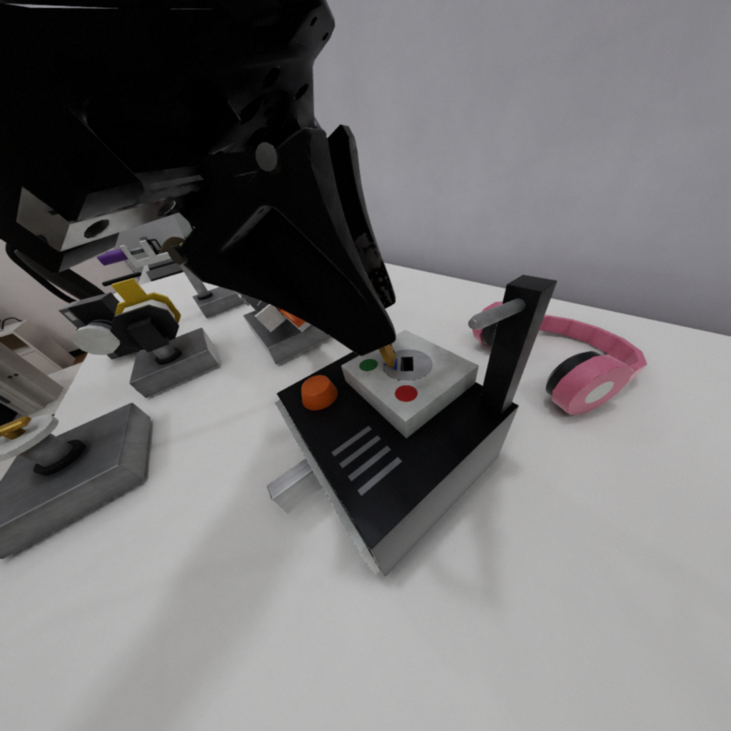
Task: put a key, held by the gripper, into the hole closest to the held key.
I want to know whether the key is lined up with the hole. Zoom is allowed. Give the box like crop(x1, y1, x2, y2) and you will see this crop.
crop(340, 320, 440, 420)
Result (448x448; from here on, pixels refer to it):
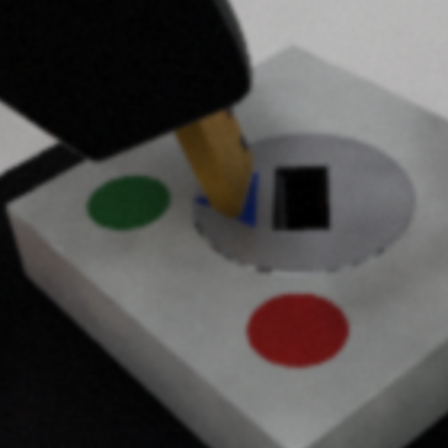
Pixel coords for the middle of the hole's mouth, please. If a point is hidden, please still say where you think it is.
(301, 197)
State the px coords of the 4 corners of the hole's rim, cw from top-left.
(279, 170), (323, 168), (324, 226), (277, 227)
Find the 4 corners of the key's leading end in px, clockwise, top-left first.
(236, 176), (256, 173), (244, 219), (223, 222)
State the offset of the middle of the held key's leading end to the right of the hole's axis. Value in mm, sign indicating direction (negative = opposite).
-8.1
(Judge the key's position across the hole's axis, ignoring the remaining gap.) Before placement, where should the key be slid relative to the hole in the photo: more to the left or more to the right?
It should be slid more to the right.
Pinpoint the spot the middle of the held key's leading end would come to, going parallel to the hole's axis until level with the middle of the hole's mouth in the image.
(241, 203)
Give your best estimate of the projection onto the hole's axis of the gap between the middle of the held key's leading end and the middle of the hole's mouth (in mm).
1.1 mm
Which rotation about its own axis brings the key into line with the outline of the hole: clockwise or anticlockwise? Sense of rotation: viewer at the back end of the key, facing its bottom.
anticlockwise
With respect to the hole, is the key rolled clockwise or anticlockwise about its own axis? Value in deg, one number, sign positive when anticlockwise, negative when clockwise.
-9
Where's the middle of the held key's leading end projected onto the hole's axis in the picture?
(300, 191)
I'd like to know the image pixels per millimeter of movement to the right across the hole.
7.5
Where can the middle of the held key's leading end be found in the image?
(240, 197)
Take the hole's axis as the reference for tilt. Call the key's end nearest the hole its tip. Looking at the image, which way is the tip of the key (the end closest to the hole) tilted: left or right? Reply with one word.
right
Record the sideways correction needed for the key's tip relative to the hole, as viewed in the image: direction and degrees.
Left, 16°
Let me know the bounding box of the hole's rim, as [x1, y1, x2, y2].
[277, 168, 324, 227]
